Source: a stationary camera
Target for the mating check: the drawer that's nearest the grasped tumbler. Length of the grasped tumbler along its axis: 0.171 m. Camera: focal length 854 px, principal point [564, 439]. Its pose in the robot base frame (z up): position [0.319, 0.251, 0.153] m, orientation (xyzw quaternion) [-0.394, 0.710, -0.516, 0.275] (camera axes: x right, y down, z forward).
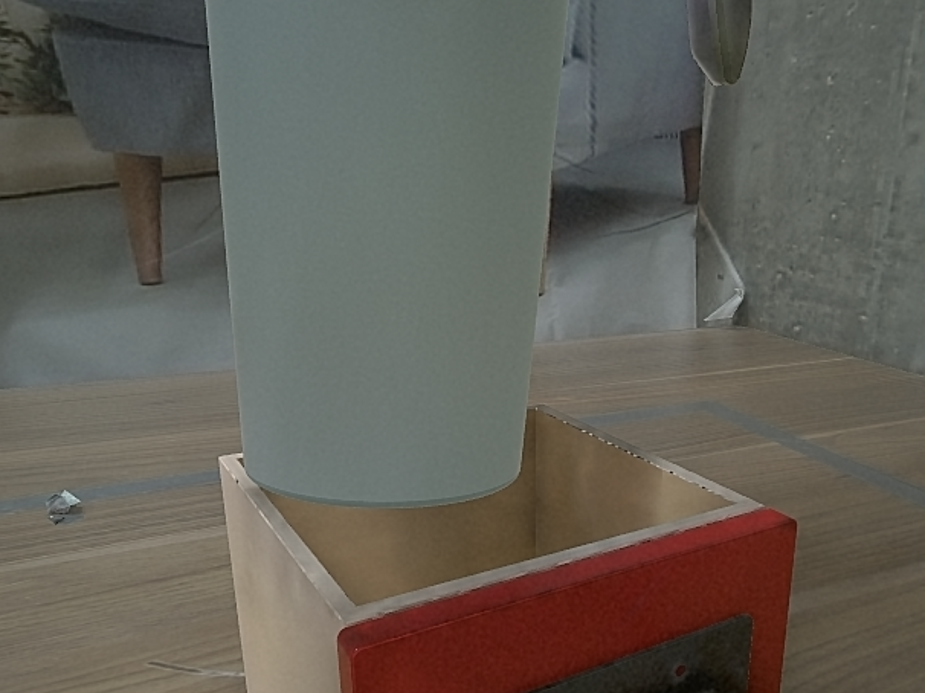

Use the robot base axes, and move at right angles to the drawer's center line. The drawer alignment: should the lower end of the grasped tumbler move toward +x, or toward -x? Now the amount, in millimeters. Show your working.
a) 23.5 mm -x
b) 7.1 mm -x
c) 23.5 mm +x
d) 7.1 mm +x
Move to the right ≈ 22.9 mm, along [-0.40, -0.92, 0.00]
Move away from the viewer ≈ 2.2 mm, along [0.92, -0.40, 0.00]
x: 22.9 × -0.4 + 2.2 × 0.92 = -7.1 mm
Answer: b
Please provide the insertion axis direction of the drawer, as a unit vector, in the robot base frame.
[0.00, 0.00, -1.00]
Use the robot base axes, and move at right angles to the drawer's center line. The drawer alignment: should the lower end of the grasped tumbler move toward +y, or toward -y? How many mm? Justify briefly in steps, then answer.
Move to the right ≈ 22.9 mm, along [-0.40, -0.92, 0.00]
Move away from the viewer ≈ 2.2 mm, along [0.92, -0.40, 0.00]
y: 22.9 × -0.92 + 2.2 × -0.4 = -21.9 mm
Answer: -y, 21.9 mm
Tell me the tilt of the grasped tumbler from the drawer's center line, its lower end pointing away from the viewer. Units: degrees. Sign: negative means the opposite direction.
-5
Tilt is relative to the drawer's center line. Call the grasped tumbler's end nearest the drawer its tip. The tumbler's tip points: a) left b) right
a
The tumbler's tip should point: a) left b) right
b
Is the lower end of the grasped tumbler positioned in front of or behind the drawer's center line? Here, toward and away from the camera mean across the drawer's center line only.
In front
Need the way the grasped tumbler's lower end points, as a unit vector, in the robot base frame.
[-0.05, 0.09, -0.99]
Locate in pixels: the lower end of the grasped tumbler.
[386, 468]
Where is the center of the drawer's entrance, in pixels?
[471, 480]
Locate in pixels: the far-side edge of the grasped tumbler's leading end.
[390, 437]
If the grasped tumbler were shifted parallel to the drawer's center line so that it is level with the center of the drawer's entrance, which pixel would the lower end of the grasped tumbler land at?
[387, 487]
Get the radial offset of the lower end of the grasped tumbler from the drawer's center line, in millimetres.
23.0 mm
